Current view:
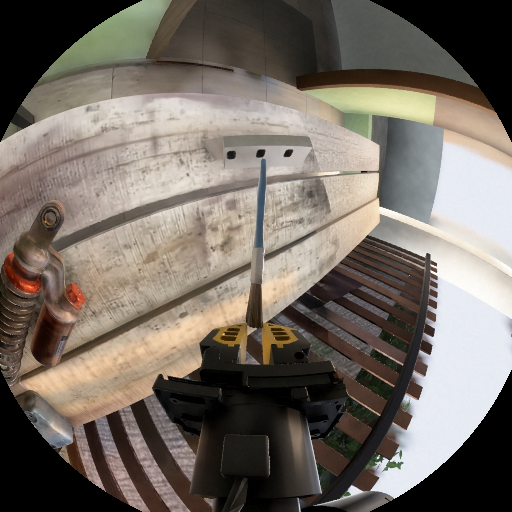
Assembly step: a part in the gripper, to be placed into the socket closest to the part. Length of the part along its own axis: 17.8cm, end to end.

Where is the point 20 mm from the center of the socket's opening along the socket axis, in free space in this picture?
(263, 167)
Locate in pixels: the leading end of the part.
(263, 158)
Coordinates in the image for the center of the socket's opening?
(260, 153)
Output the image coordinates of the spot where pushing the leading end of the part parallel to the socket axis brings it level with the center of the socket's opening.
(262, 153)
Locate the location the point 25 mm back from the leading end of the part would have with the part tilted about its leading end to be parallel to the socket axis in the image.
(267, 177)
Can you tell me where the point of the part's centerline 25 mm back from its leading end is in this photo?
(262, 177)
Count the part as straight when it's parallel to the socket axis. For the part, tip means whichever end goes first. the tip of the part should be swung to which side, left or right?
left
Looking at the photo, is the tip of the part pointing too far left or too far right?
It's pointing too far right.
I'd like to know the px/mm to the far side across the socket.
0.5
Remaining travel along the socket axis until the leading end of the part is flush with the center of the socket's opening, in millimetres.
8.3 mm
